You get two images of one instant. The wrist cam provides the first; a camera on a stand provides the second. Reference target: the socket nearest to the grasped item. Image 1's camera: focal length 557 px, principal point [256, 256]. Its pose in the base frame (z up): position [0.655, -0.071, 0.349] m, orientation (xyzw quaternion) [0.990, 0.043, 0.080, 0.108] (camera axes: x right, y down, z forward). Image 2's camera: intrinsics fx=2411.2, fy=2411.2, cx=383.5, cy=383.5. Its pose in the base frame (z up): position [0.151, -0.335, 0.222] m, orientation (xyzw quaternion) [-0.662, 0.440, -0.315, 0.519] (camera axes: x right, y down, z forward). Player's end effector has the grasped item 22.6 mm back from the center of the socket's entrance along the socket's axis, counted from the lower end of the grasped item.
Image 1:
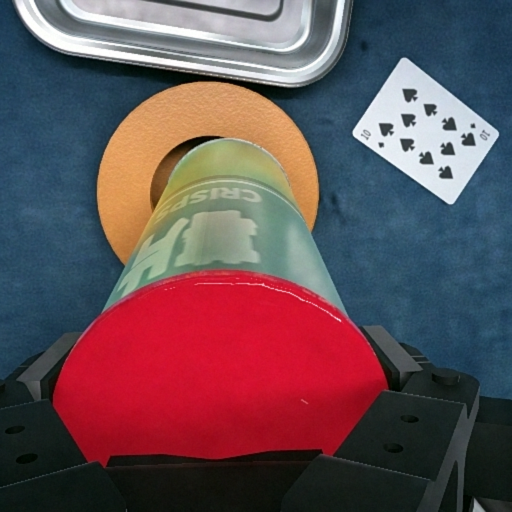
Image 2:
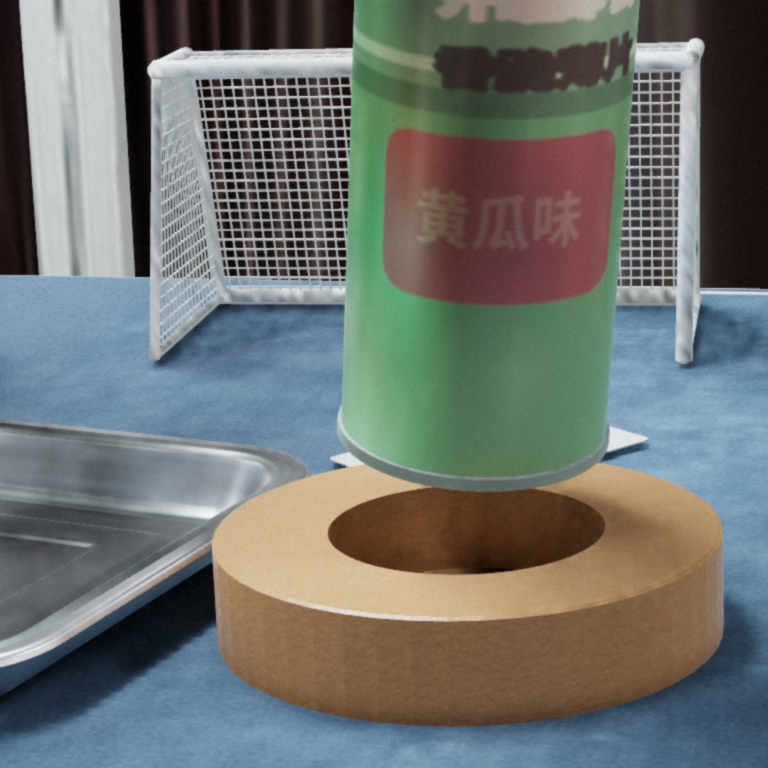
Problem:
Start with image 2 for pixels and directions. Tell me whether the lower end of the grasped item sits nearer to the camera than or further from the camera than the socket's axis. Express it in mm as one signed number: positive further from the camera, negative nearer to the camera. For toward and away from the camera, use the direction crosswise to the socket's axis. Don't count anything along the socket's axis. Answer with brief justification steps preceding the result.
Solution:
Leading end at [472, 432], socket at [466, 527]
Gap along the axis ≈ 22.6 mm
Pushed straight in, it lands at [475, 517]
Its miss has a component of 9.5 px further from the camera
Scale that way ≈ 1.26 px/mm
Offset = 9.5 / 1.26 = 7.5 mm
Answer: +7.5
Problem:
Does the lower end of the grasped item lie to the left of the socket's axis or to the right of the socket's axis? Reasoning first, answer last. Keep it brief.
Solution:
Leading end at [472, 432], socket at [466, 527]
Gap along the axis ≈ 22.6 mm
Pushed straight in, it lands at [475, 517]
Its miss has a component of 9.8 px to the right
Scale that way ≈ 3.94 px/mm
Offset = 9.8 / 3.94 = 2.5 mm
Answer: right
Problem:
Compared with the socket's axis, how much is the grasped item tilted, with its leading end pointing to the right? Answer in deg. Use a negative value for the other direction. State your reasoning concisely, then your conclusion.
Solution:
Leading end at [472, 432]
50 mm back along its center line: [483, 246]
If it were straight, that would be at [466, 239]
The difference has a component of 15.9 px to the right
At about 4.07 px/mm, that's 15.9 / 4.07 = 3.9 mm
Its rear end leans asin(3.9 / 50) = 4° that way, so its leading end points to the left
Answer: -4
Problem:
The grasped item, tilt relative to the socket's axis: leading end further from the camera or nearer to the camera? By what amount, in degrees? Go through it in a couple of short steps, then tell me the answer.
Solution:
If it were straight, the grasped item would be seen about 73° from end-on
It's seen about 66° from end-on
Its rear end leans 73 - 66 = 7° nearer to the camera, so its leading end points further from the camera
Answer: further, 7°
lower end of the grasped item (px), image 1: [228, 202]
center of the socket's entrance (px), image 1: [211, 197]
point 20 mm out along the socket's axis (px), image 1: [213, 201]
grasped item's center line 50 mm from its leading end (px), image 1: [228, 228]
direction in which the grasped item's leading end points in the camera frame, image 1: [-0.04, -0.33, 0.94]
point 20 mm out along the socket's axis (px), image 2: [463, 451]
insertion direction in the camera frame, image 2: [0.04, 0.96, 0.26]
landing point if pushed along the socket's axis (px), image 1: [224, 197]
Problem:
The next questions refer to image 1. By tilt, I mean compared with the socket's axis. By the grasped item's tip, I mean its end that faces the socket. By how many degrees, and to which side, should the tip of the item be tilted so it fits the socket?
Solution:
6° to the left
